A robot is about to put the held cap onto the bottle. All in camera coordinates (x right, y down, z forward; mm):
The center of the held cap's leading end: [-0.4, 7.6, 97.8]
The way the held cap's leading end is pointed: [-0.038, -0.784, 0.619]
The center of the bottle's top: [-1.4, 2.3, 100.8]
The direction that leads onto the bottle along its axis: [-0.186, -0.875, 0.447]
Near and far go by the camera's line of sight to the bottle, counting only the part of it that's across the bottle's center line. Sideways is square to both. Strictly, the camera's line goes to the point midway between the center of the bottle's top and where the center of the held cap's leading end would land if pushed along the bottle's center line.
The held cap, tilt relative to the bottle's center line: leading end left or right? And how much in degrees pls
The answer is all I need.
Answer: right, 7°

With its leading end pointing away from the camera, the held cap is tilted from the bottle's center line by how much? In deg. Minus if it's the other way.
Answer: 12

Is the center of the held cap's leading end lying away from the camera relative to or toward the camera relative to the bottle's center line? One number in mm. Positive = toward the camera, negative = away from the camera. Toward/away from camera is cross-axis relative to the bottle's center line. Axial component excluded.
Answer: 0.3
